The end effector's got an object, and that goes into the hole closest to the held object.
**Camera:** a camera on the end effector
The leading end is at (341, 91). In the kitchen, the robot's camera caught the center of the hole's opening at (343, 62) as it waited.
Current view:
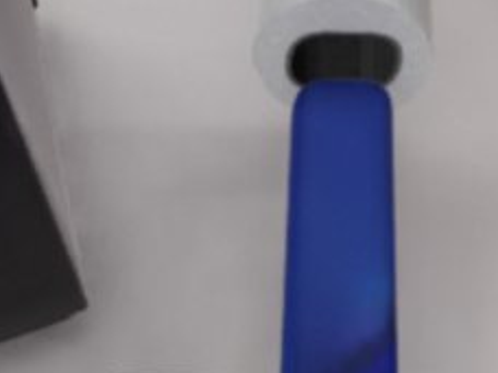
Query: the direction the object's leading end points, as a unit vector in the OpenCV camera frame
[0.00, -0.88, 0.48]
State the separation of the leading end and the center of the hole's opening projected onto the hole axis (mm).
1.3
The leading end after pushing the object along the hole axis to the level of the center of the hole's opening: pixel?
(341, 86)
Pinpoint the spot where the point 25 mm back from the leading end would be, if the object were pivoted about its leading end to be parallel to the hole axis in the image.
(341, 200)
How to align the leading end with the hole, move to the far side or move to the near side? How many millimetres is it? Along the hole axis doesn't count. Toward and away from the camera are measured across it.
6.4 mm to the near side
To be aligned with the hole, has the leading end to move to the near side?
yes
